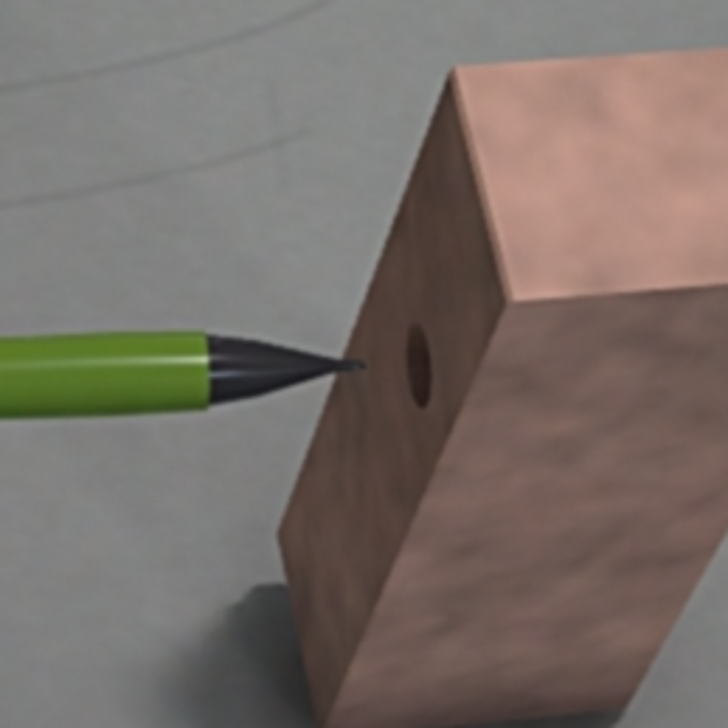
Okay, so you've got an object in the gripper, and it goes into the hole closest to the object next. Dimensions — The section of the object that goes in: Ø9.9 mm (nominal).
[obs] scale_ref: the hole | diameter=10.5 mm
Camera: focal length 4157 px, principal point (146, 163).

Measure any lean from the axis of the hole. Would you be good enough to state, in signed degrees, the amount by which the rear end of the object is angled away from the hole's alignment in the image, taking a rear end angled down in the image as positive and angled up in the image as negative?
-3°
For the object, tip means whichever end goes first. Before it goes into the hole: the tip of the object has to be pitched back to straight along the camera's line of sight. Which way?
Away from the lens
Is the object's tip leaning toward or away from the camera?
It's leaning toward the camera.
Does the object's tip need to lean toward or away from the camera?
It needs to lean away from the camera.
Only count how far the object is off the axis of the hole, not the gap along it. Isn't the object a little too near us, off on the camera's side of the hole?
Yes
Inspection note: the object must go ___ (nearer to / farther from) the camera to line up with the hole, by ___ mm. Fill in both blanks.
Farther from, 7.3 mm
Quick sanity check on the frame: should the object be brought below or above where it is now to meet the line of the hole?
Below
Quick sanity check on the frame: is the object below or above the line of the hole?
Above
